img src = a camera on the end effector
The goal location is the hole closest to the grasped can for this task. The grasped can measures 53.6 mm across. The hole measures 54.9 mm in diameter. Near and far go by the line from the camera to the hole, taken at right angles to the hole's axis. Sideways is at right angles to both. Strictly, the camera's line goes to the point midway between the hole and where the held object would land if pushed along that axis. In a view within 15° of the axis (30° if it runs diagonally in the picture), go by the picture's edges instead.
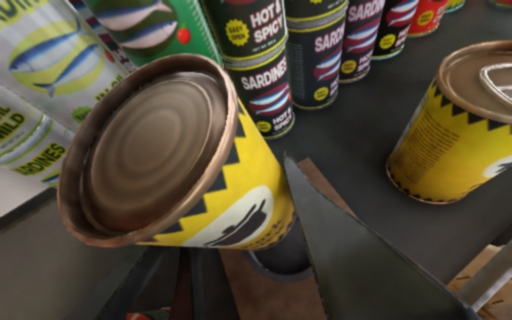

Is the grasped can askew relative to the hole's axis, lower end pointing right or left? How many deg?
Right, 9°
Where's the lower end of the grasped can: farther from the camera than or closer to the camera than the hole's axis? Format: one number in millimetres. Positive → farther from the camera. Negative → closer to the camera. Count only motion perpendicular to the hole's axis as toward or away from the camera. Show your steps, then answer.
Lower end at (254, 203), hole at (283, 228)
Gap along the axis ≈ 23.2 mm
Pushed straight in, it lands at (262, 215)
Its miss has a component of 22.2 px farther from the camera
Scale that way ≈ 1.42 px/mm
Offset = 22.2 / 1.42 = 15.6 mm
Answer: +15.6
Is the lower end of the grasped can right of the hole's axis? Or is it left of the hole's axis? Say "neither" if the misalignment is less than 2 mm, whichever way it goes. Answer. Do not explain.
Left
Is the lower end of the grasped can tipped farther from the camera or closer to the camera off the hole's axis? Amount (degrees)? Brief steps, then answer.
Lower end at (254, 203)
50 mm back along its center line: (213, 178)
If it were straight, that would be at (225, 162)
The difference has a component of 6.1 px closer to the camera
At about 1.9 px/mm, that's 6.1 / 1.9 = 3.2 mm
Its upper end leans asin(3.2 / 50) = 4° that way, so its lower end points farther from the camera
Answer: Farther, 4°
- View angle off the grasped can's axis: 23°
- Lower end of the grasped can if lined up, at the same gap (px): (278, 218)
